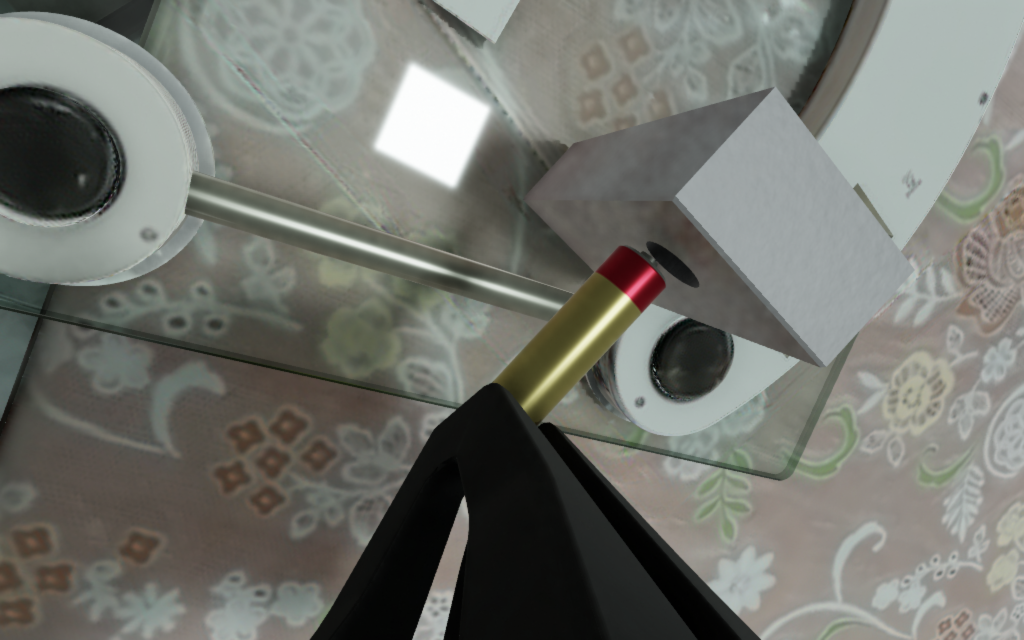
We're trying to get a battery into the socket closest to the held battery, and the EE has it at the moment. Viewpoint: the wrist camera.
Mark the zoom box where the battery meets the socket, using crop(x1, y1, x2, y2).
crop(500, 120, 800, 420)
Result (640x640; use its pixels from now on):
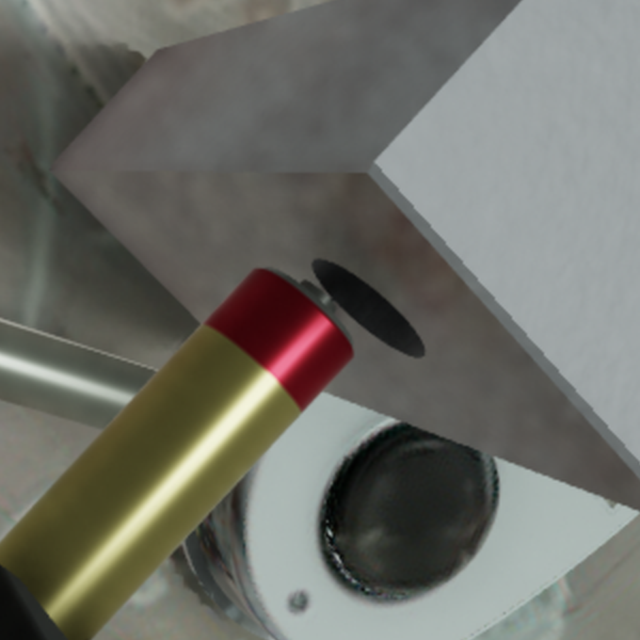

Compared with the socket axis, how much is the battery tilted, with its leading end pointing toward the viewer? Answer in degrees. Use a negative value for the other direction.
1

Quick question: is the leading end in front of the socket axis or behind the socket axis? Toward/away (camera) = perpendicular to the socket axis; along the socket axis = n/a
In front

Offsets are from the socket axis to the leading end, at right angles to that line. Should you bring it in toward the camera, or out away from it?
Out away from it

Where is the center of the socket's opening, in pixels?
(367, 308)

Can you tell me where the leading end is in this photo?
(319, 295)

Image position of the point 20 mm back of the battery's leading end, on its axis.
(142, 486)

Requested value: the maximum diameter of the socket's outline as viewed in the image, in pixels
145

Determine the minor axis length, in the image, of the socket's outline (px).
36

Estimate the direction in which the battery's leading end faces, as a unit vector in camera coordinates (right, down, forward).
[0.68, -0.73, -0.01]

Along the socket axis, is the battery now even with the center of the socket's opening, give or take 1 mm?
No

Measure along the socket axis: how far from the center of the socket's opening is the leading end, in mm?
3 mm

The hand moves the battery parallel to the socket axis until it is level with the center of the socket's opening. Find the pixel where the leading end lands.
(344, 268)
